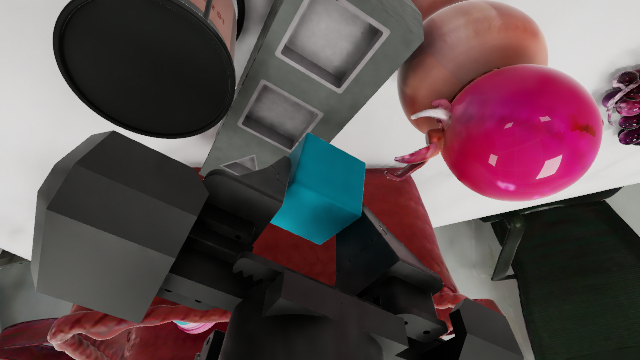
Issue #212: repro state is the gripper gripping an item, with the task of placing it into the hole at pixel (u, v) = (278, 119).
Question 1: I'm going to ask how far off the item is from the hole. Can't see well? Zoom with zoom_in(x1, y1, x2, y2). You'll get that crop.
zoom_in(120, 0, 480, 360)
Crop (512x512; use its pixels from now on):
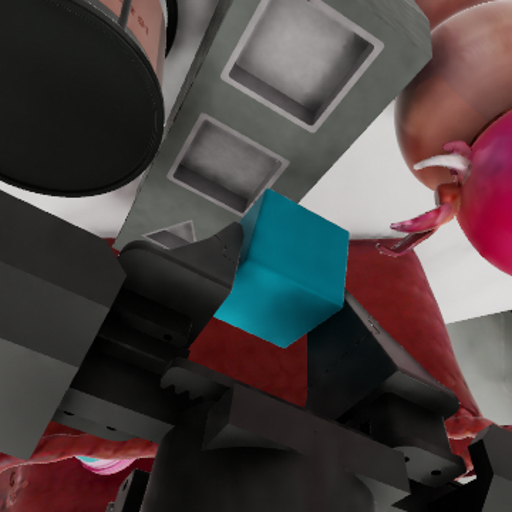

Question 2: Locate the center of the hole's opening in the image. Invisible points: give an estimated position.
(225, 170)

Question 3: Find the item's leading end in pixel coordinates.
(284, 236)

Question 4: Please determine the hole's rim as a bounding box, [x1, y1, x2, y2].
[172, 115, 283, 215]

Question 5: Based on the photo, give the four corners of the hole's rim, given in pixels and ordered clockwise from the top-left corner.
(205, 115), (283, 163), (241, 215), (172, 176)

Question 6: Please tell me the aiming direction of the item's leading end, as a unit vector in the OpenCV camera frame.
[0.18, -0.73, 0.66]

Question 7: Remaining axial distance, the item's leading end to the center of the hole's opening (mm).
38.1 mm

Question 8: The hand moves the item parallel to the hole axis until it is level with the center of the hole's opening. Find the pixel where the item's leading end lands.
(297, 182)

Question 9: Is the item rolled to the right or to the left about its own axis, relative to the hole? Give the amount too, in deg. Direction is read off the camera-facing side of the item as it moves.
0.2° left

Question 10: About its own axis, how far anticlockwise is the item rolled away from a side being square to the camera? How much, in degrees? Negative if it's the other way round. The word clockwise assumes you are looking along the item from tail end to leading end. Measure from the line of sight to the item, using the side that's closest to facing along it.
-21.2
